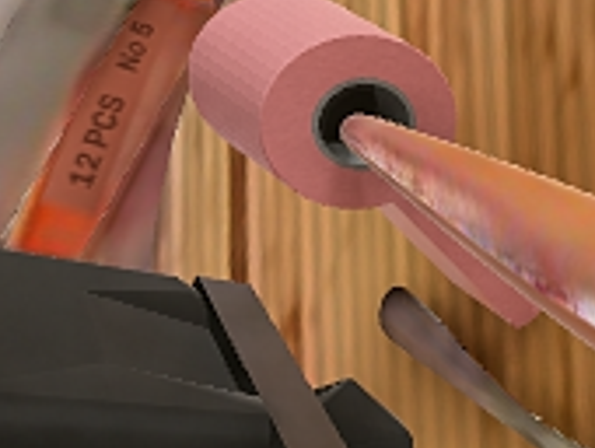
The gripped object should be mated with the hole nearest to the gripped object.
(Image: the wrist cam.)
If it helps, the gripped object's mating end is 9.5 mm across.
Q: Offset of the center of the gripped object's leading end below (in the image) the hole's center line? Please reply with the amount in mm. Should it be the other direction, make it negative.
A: -2.3

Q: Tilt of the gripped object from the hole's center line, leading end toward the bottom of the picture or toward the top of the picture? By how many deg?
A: 7° up

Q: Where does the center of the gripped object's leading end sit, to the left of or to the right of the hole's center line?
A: left

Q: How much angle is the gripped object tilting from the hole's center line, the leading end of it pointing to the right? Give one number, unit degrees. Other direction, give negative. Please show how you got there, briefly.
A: Leading end at (351, 126)
50 mm back along its center line: (547, 239)
If it were straight, that would be at (508, 229)
The difference has a component of 33.1 px to the right
At about 6.31 px/mm, that's 33.1 / 6.31 = 5.2 mm
Its rear end leans asin(5.2 / 50) = 6° that way, so its leading end points to the left
So: -6

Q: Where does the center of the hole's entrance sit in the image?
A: (365, 124)

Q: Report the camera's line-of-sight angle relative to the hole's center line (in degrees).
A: 30

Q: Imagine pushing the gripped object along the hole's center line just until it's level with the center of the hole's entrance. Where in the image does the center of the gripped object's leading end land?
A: (342, 121)
